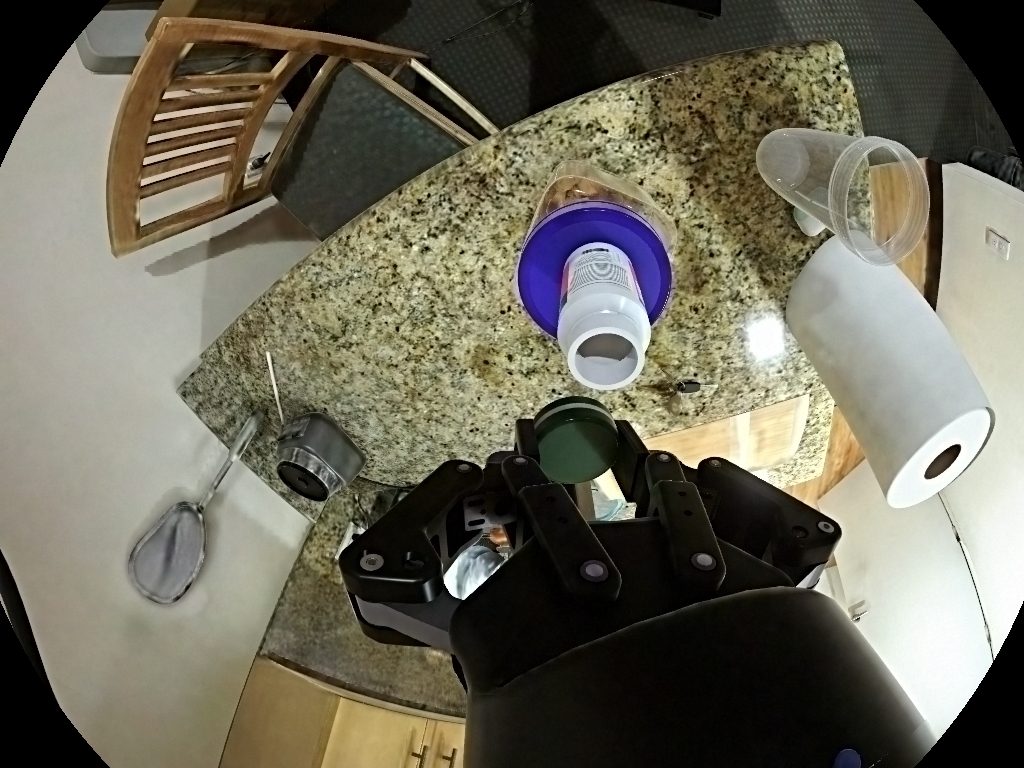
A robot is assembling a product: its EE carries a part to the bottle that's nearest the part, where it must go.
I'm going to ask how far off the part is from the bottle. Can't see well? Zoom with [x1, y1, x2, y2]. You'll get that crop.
[460, 300, 660, 500]
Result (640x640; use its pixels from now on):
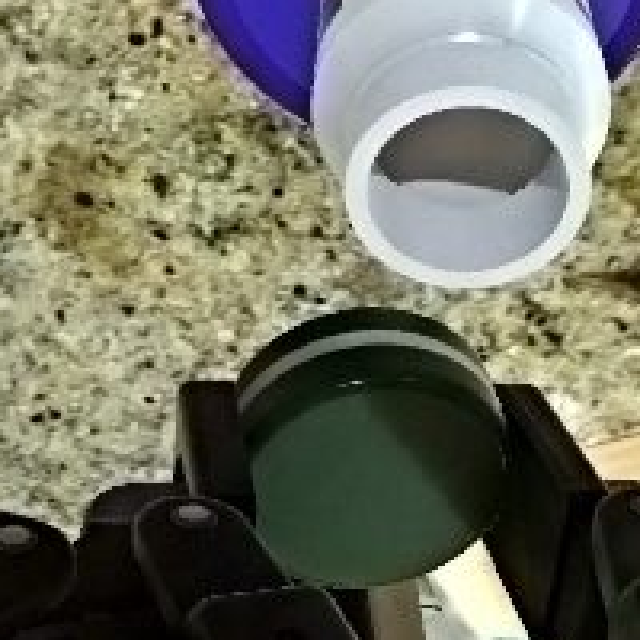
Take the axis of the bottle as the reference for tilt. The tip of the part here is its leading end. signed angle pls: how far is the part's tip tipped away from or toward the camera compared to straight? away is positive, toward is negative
+7°
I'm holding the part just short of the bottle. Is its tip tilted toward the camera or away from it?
Away from the camera.
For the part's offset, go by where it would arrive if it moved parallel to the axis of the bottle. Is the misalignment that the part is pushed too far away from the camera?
Yes
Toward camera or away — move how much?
15.1 mm toward the camera.
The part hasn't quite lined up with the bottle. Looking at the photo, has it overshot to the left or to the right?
It has overshot to the left.
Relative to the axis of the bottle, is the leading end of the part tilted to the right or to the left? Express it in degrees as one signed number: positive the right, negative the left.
-10
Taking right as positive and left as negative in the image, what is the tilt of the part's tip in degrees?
-10°
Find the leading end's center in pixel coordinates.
[359, 421]
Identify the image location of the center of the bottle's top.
[468, 193]
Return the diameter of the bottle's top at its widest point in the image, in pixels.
248 px
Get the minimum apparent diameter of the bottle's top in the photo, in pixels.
202 px
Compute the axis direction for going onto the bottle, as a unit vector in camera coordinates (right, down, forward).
[0.15, -0.64, 0.75]
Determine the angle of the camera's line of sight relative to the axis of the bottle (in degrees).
36 deg
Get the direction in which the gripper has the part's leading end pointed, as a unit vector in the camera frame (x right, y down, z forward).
[0.00, -0.53, 0.85]
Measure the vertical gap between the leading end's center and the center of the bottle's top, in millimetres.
32.7 mm
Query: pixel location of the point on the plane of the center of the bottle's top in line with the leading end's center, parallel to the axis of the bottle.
[366, 271]
